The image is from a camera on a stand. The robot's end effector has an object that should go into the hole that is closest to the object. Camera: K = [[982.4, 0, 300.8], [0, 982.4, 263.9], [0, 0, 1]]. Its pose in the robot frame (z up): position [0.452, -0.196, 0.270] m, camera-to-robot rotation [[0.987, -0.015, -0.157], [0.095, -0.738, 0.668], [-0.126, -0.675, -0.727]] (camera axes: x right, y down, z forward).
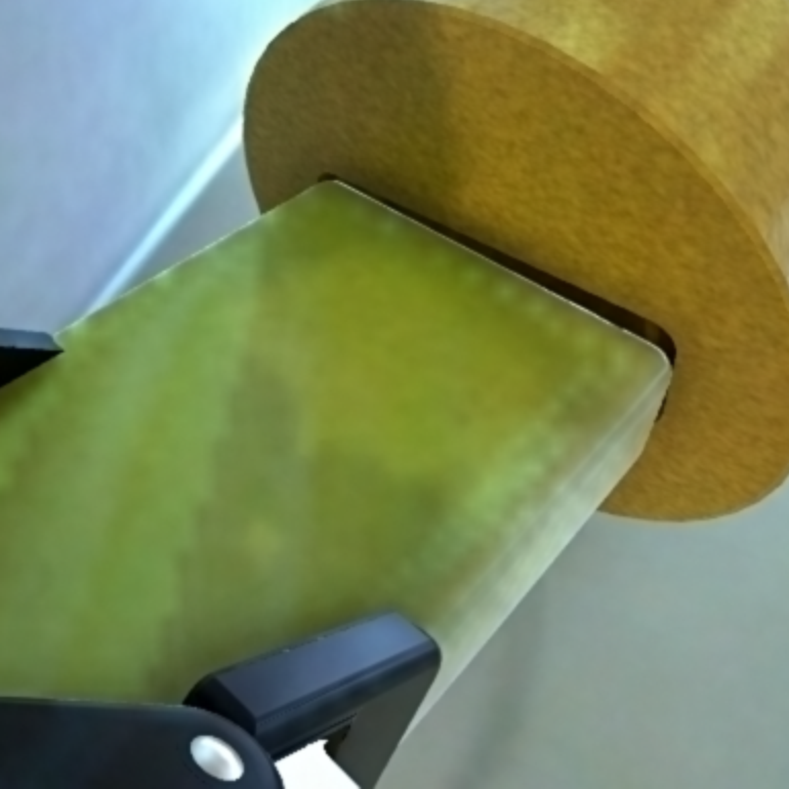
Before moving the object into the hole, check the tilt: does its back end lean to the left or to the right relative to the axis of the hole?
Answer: Left
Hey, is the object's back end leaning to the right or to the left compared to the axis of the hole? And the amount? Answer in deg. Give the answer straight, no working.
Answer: Left, 6°
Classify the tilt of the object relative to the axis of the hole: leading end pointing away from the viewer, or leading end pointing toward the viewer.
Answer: Away
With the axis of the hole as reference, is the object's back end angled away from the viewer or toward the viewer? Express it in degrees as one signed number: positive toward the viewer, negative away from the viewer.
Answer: +13
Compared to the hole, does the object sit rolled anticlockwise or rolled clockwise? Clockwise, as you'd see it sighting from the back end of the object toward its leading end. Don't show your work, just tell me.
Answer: Clockwise
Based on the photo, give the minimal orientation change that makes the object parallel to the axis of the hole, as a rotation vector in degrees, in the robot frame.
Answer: [12, -8, 0]
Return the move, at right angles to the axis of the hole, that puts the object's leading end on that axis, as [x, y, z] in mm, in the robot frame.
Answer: [-2.0, 1.4, -2.0]
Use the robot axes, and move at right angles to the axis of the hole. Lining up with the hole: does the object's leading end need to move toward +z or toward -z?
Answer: -z
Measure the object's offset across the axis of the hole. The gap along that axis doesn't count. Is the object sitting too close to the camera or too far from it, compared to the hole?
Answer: Too close
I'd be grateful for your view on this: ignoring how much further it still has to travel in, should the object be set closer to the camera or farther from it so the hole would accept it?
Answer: farther
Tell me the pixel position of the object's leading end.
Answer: (478,302)
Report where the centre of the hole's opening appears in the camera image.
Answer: (477,291)
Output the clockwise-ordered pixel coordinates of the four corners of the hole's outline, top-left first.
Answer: (314,165), (680,334), (658,431), (330,260)
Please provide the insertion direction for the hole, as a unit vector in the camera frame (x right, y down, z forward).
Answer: [0.65, -0.61, 0.46]
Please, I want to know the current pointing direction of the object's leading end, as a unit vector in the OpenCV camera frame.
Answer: [0.66, -0.42, 0.62]
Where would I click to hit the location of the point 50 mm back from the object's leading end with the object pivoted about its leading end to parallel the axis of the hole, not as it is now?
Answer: (282,521)
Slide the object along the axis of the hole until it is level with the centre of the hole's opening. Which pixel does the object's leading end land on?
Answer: (489,289)
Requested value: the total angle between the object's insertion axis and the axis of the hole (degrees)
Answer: 14°
